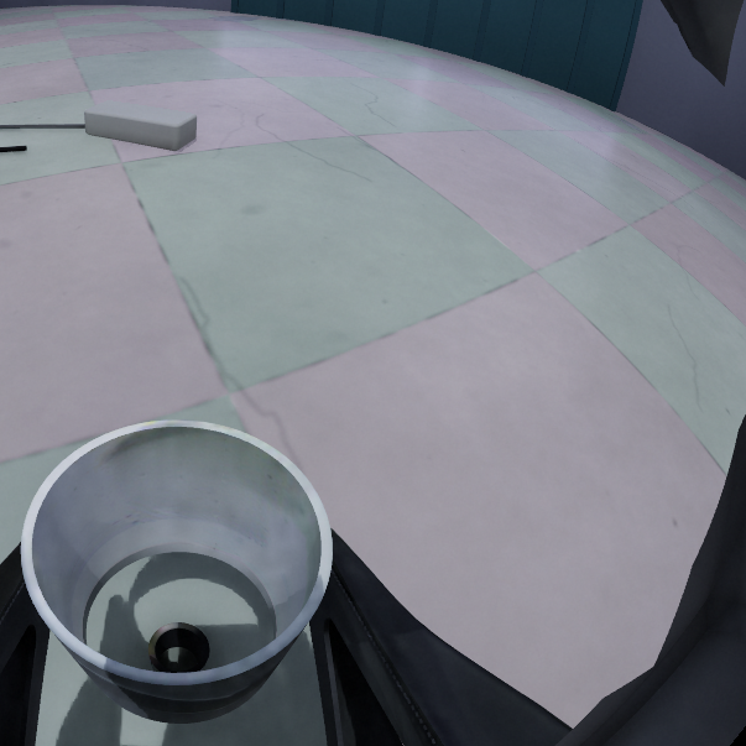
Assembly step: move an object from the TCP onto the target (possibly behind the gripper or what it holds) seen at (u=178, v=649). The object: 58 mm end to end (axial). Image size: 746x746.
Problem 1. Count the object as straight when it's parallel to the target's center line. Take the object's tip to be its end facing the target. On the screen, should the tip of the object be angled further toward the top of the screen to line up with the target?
Yes

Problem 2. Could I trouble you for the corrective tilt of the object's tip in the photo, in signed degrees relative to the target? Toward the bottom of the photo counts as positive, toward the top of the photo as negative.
-5.3°

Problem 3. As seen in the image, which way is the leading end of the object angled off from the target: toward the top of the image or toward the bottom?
bottom

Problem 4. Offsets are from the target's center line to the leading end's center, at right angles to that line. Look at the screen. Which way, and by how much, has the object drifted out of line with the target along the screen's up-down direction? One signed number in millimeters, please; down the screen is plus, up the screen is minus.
-2.9 mm

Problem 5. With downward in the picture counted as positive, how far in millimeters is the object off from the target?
-2.9 mm
